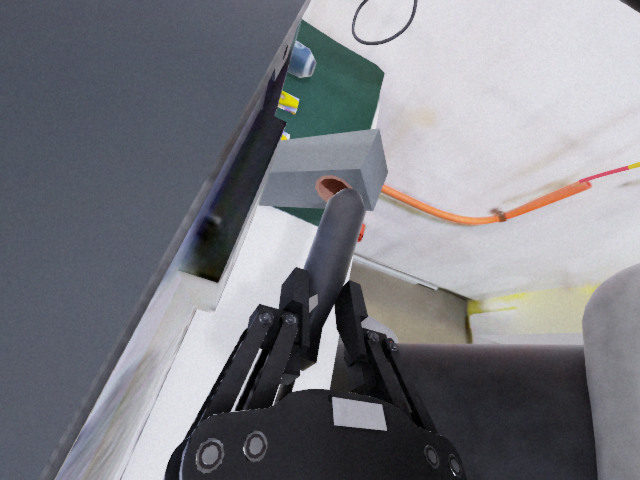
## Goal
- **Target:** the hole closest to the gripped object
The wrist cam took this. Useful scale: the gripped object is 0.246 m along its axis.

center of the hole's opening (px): [334, 191]
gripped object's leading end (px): [350, 195]
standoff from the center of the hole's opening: 14.4 mm
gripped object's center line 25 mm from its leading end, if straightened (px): [335, 227]
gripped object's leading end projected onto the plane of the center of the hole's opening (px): [357, 179]
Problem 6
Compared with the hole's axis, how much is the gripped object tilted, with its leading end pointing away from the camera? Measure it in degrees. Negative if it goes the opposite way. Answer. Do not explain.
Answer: -3.7
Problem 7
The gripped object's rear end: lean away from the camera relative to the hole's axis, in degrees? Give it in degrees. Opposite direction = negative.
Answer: 3.7
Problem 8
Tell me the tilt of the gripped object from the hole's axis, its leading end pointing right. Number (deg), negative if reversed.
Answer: -5.3
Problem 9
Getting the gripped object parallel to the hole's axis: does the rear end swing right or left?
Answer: left
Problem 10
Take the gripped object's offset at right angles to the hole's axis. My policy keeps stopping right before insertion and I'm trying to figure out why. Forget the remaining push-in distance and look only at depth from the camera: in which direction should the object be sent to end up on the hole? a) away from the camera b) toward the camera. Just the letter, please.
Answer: a
